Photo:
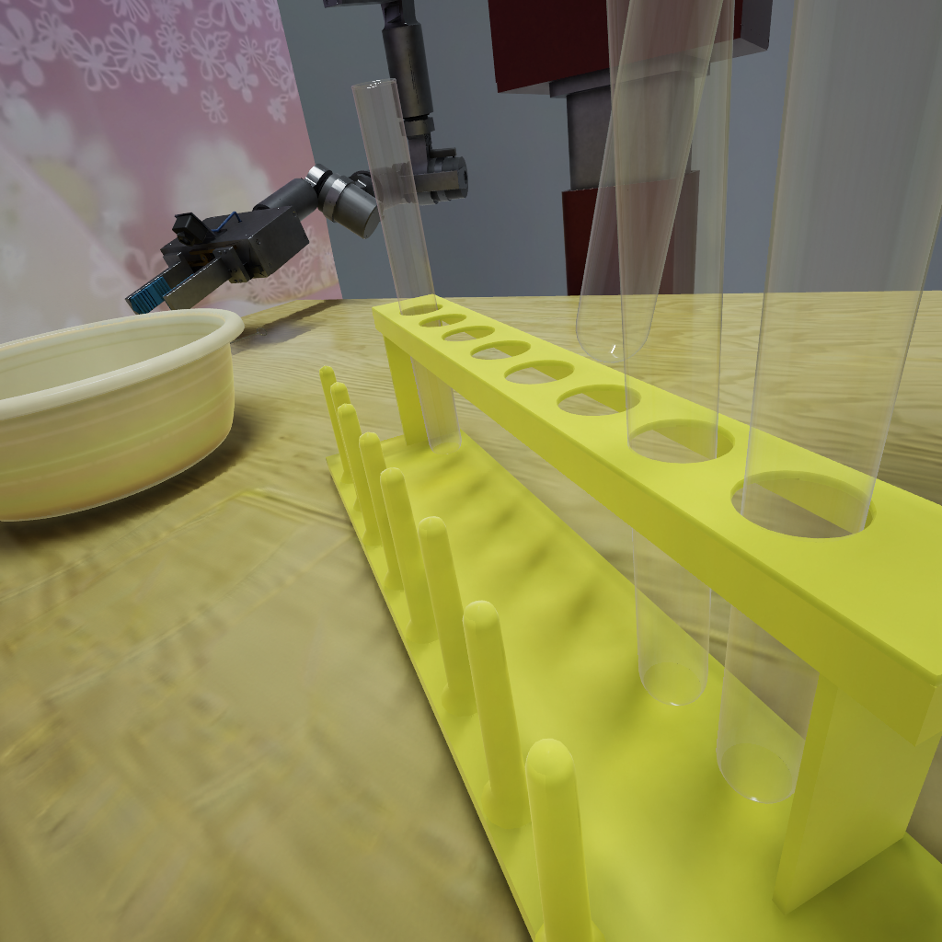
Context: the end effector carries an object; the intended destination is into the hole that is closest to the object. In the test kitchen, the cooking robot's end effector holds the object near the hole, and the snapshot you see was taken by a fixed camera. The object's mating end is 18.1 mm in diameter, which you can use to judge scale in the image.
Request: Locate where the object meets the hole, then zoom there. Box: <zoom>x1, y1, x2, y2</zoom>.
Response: <zoom>470, 290, 670, 490</zoom>
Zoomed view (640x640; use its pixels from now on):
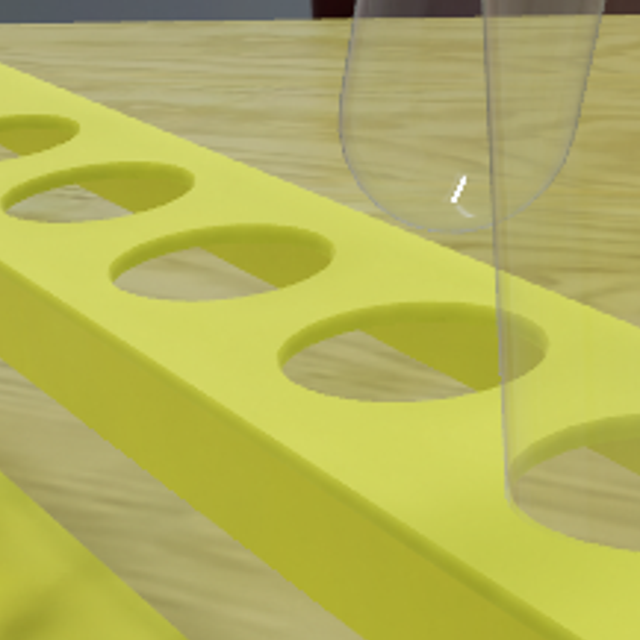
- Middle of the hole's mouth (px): [410, 349]
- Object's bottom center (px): [434, 229]
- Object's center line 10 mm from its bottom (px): [458, 105]
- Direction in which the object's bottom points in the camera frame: [-0.10, 0.91, 0.41]
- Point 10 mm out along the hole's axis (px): [407, 234]
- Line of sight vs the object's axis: 78°
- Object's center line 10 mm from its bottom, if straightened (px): [430, 107]

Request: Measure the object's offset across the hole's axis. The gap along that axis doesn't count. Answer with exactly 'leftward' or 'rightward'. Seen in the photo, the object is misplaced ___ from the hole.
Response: rightward

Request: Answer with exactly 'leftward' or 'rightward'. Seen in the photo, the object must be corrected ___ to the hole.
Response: leftward

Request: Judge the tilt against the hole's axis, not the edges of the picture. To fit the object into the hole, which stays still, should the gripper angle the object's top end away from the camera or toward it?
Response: Angle the top end 6 degrees toward the camera.

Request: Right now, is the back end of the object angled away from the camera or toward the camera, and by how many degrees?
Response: Away from the camera, 6 degrees
